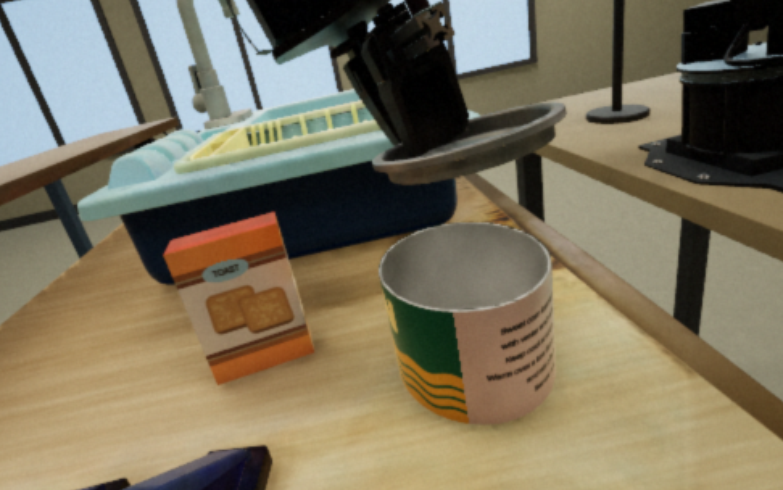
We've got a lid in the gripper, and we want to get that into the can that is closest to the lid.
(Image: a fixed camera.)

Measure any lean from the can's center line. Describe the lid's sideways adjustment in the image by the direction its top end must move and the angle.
Right, 8°

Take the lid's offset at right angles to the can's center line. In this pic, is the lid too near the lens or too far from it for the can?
Too far

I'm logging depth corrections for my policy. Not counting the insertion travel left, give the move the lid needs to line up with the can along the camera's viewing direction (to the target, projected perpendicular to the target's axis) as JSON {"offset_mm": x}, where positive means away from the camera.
{"offset_mm": -4.1}

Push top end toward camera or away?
toward

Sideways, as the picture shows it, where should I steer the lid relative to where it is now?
Further left

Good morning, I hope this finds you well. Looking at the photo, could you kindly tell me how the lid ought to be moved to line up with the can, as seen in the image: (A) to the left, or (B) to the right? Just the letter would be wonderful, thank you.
A

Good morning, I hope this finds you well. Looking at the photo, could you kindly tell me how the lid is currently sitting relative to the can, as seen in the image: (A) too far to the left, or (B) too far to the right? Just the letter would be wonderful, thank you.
B
